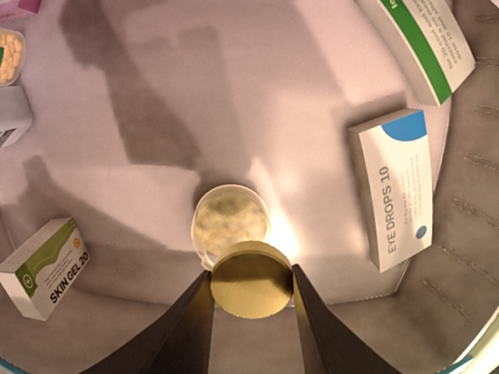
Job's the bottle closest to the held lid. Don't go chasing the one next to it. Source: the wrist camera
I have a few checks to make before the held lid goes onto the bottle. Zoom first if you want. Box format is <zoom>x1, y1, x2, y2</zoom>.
<zoom>150, 170, 330, 350</zoom>
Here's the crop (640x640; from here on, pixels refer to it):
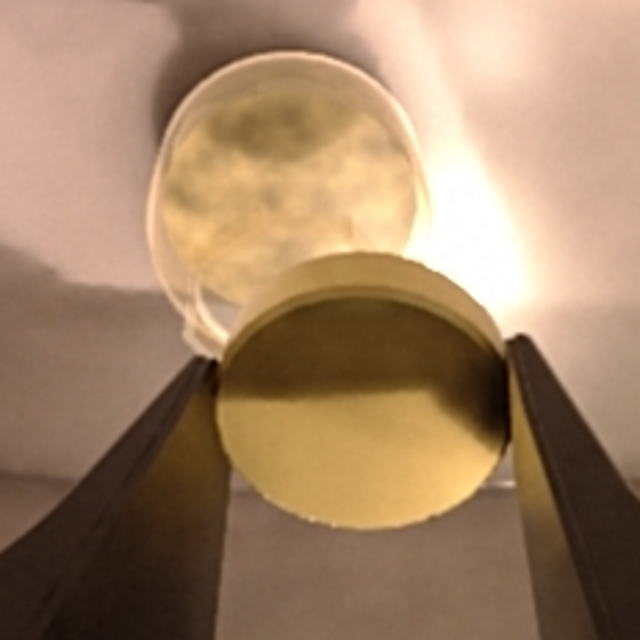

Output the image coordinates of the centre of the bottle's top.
(291, 318)

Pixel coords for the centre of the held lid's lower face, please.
(365, 378)

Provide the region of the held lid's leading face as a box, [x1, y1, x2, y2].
[224, 251, 508, 485]

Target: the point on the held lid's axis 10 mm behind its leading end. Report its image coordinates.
(362, 423)

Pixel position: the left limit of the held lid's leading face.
(224, 377)

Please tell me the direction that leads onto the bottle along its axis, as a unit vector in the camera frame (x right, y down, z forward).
[-0.07, -0.33, 0.94]

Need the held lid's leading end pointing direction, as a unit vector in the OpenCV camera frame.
[0.05, -0.21, 0.98]

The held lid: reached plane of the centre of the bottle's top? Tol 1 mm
no

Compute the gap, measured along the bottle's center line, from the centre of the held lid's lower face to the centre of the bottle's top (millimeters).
12.0

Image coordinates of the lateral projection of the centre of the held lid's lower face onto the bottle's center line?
(292, 372)

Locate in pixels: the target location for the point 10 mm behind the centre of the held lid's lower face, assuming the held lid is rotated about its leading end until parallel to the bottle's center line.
(372, 431)

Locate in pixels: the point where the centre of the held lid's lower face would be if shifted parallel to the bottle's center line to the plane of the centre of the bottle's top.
(358, 323)

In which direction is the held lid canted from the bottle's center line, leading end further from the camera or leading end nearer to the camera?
further

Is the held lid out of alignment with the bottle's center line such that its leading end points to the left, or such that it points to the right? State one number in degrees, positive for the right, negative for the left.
+6

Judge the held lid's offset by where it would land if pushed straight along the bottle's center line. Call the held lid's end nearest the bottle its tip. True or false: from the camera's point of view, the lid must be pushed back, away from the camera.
False
